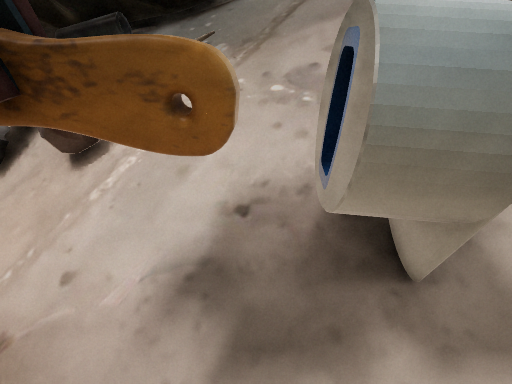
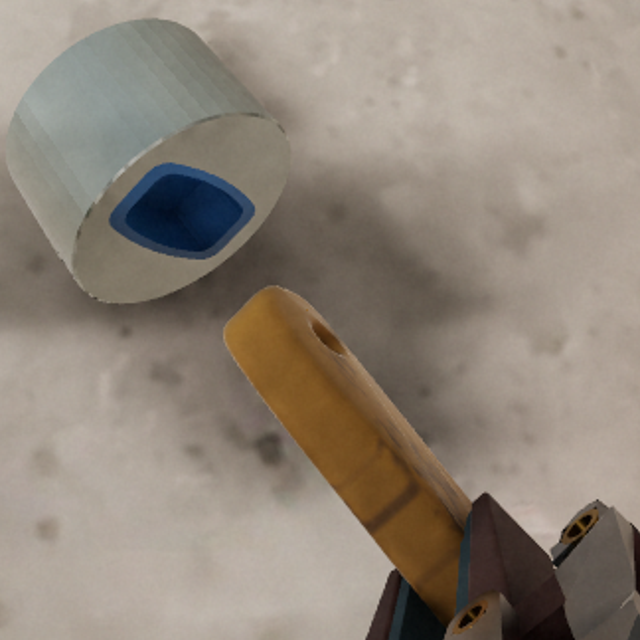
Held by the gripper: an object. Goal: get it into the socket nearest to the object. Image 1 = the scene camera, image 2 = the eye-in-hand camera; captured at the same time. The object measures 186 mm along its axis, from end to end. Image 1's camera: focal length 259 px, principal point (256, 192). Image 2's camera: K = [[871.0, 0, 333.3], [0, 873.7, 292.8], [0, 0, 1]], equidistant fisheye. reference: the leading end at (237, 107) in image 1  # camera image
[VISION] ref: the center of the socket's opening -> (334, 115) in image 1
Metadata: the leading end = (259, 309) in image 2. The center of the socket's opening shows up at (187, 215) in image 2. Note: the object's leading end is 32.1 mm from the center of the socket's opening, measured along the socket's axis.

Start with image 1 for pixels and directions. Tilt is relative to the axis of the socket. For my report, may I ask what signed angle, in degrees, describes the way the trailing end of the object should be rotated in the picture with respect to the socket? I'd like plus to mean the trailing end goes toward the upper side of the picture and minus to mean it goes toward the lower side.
-3°
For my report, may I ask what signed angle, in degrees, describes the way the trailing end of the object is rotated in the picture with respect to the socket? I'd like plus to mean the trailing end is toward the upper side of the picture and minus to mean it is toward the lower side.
+3°
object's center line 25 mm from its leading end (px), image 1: (162, 98)
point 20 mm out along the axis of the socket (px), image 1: (273, 110)
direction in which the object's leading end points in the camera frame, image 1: [0.99, 0.12, -0.01]
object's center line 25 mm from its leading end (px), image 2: (322, 389)
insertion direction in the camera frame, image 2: [-0.60, -0.71, 0.37]
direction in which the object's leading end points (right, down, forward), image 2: [-0.58, -0.70, 0.42]
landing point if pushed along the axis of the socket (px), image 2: (187, 215)
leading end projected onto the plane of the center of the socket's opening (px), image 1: (334, 114)
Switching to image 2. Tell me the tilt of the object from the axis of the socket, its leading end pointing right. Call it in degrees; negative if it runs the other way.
0
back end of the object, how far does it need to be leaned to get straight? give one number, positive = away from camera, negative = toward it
+3°
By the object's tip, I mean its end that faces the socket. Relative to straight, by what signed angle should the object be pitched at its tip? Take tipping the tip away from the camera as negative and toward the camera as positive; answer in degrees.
+3°
